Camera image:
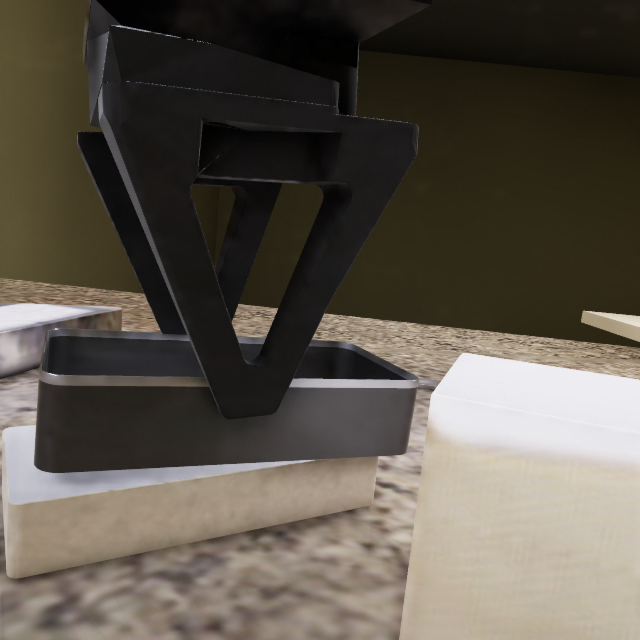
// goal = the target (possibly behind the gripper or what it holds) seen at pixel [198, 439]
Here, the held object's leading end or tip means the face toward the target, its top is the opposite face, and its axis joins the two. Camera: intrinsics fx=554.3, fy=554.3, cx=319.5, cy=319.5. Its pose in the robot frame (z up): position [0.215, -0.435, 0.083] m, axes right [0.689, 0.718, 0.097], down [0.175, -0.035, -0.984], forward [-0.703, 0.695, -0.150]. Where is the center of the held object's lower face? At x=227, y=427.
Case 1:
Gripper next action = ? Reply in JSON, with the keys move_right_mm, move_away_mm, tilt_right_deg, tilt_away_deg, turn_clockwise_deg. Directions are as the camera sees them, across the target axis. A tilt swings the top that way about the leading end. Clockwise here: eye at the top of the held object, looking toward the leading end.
{"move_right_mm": -8.3, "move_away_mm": -2.9, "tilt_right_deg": -2, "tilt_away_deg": 0, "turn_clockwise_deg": -7}
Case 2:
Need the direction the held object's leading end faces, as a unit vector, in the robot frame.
[-0.03, -0.02, -1.00]
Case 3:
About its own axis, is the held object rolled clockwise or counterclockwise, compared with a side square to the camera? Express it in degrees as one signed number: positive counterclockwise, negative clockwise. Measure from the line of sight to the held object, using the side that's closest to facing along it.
17
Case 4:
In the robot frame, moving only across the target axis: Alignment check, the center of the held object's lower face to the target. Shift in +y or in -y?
-y
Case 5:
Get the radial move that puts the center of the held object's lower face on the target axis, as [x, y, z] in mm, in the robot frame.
[-2.3, -8.4, 0.0]
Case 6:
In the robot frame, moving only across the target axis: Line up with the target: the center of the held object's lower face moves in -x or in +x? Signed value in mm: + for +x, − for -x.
-2.3
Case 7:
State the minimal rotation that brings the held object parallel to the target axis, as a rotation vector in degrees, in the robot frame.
[1, -2, 0]
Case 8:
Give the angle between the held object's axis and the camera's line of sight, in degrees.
69 degrees
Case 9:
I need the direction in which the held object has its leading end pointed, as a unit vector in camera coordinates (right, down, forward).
[-0.13, 0.98, 0.15]
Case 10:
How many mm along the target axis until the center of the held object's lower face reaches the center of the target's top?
3.0 mm
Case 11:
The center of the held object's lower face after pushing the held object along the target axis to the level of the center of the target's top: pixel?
x=226, y=436
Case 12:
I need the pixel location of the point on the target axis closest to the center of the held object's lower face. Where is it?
x=199, y=430
